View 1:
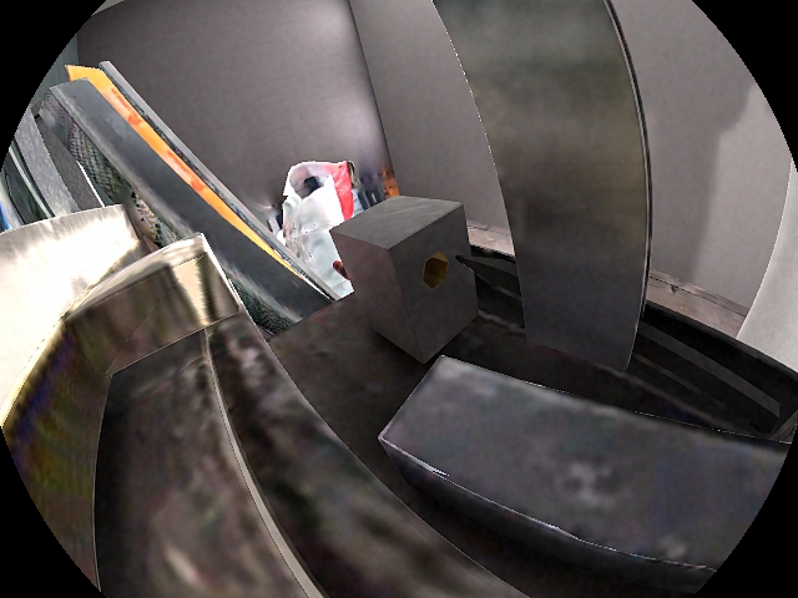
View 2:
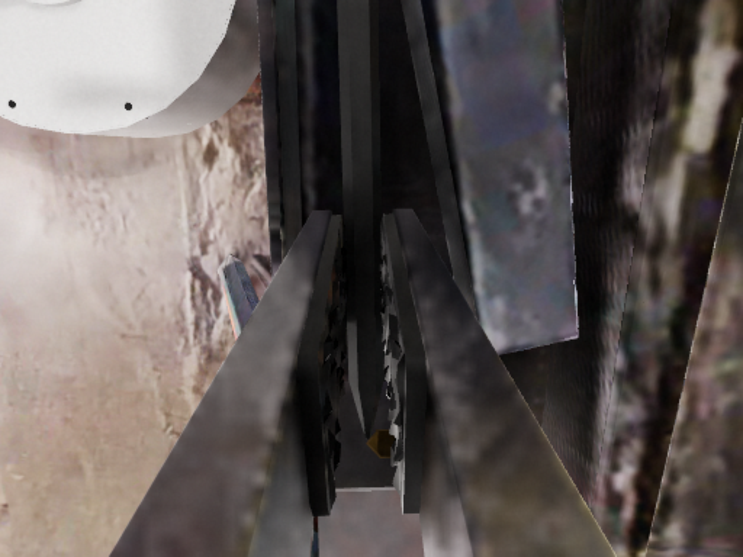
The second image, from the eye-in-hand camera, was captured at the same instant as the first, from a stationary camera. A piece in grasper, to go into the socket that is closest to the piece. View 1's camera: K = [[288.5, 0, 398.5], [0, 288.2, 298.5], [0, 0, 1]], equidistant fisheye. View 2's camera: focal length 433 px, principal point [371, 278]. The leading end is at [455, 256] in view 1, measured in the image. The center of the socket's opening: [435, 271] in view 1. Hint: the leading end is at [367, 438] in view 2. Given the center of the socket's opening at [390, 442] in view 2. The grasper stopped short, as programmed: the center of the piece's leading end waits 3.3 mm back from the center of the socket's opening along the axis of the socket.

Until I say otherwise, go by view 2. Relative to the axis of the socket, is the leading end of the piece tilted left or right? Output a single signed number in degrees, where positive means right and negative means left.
3
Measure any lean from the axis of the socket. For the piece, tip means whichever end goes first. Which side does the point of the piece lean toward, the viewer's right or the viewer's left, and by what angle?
The viewer's right, 3°
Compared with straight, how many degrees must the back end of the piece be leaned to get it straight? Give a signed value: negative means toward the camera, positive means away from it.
-6°
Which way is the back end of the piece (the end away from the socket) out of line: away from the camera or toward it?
Away from the camera
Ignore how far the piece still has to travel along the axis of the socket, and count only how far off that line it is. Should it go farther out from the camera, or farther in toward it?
Farther out from the camera, 3 mm.
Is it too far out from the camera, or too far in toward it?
Too far in toward the camera, 3 mm.
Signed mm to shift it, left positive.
-5 mm
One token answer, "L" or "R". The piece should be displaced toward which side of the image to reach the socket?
R
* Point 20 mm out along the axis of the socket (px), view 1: [495, 293]
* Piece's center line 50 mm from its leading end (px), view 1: [632, 336]
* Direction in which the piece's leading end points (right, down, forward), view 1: [-0.67, -0.39, 0.63]
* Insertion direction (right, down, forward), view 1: [-0.62, -0.33, 0.71]
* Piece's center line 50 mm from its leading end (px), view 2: [362, 214]
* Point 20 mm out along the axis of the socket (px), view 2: [393, 365]
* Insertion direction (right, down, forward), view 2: [-0.02, 0.96, 0.28]
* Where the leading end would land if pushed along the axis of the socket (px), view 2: [367, 450]
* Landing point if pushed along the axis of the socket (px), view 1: [447, 254]
